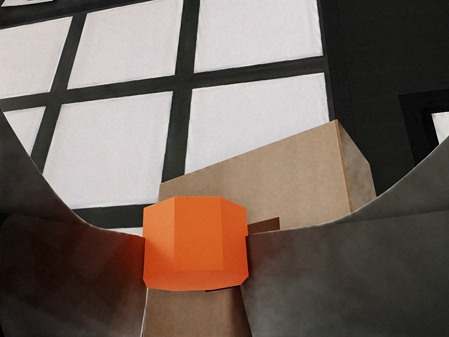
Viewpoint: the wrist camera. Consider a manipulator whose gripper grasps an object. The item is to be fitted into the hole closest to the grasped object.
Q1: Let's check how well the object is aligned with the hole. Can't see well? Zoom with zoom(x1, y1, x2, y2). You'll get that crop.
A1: zoom(120, 107, 350, 337)
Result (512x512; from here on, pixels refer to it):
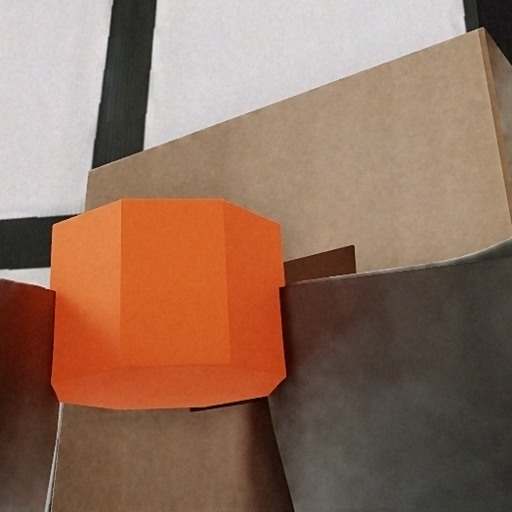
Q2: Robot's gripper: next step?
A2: Swing the object's tail end 6 deg up in the image, pivoting on its leading end. Shift the object 2 mm up in the image and 2 mm away from the camera. Then push it straight in.
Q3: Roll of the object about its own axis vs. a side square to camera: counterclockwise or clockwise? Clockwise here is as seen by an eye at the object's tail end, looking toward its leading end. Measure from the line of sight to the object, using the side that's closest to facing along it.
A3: Counterclockwise
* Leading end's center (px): [235, 329]
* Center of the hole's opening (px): [270, 329]
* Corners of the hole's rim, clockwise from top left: [194, 284], [354, 244], [364, 385], [189, 412]
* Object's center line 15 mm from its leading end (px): [165, 311]
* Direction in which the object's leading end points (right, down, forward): [0.61, 0.32, 0.72]
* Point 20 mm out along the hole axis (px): [191, 292]
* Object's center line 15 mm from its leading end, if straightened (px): [169, 299]
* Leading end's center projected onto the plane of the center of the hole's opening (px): [275, 347]
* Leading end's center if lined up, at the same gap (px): [231, 311]
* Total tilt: 6 deg
